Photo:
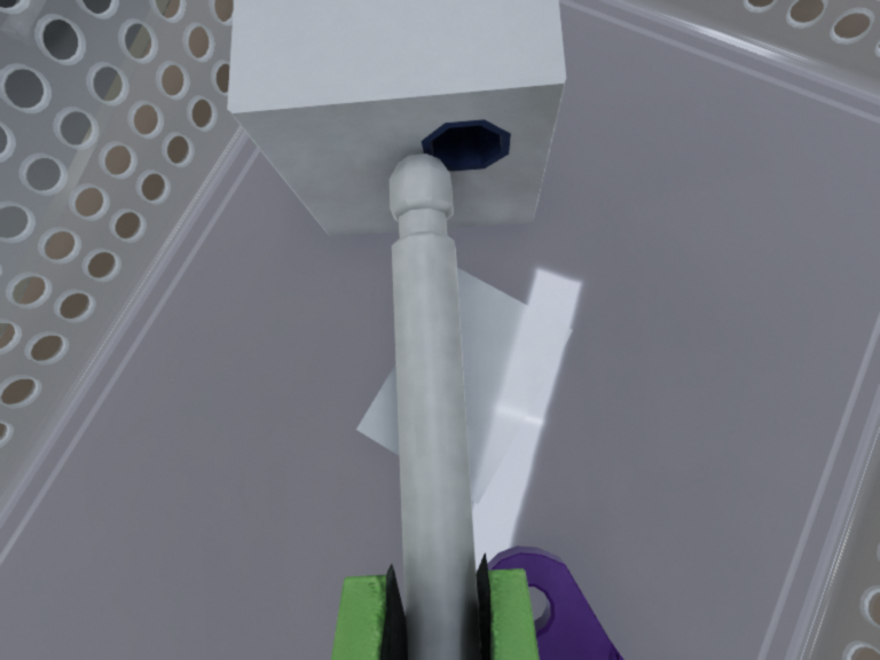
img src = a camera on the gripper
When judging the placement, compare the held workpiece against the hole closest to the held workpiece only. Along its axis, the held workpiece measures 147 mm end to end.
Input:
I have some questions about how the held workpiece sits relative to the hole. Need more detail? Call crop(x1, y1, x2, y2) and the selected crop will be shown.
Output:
crop(220, 0, 550, 330)
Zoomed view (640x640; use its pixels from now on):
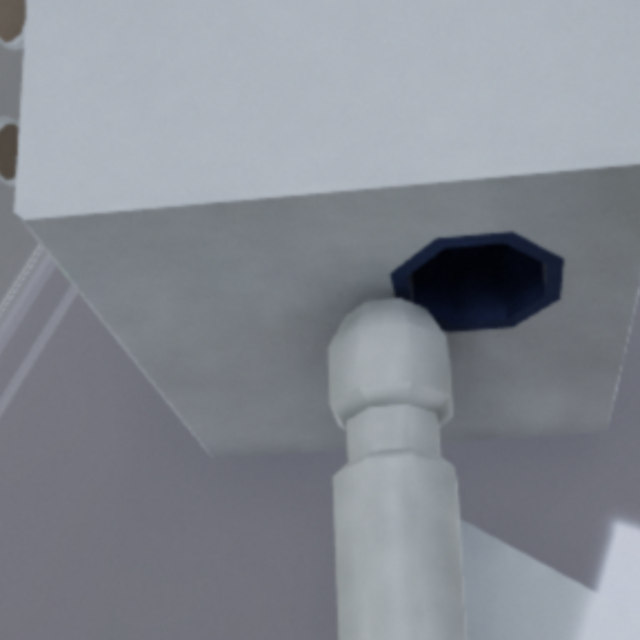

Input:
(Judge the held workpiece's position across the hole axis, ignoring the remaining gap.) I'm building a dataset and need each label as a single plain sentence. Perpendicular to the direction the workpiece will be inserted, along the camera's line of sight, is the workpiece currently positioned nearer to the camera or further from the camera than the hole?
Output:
It is positioned further from the camera.

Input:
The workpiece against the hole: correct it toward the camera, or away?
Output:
toward the camera

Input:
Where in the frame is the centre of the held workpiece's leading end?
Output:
[388, 318]

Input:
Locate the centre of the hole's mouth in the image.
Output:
[477, 286]

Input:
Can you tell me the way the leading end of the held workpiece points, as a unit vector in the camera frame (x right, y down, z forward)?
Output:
[-0.05, -0.98, 0.19]

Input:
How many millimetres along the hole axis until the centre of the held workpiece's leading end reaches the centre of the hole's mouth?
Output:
1.7 mm

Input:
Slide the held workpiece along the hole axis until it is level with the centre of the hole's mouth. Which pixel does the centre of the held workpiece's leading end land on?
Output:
[387, 303]

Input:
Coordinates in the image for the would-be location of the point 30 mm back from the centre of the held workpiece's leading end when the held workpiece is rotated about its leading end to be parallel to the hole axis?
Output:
[396, 599]

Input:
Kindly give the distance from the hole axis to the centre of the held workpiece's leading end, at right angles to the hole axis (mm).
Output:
9.6 mm
